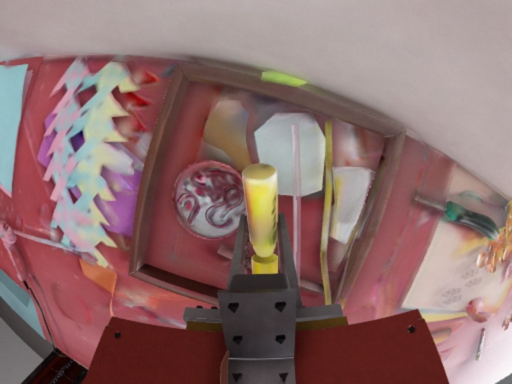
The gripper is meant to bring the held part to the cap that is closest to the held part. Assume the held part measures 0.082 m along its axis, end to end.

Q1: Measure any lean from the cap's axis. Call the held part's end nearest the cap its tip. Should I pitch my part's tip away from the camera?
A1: No.
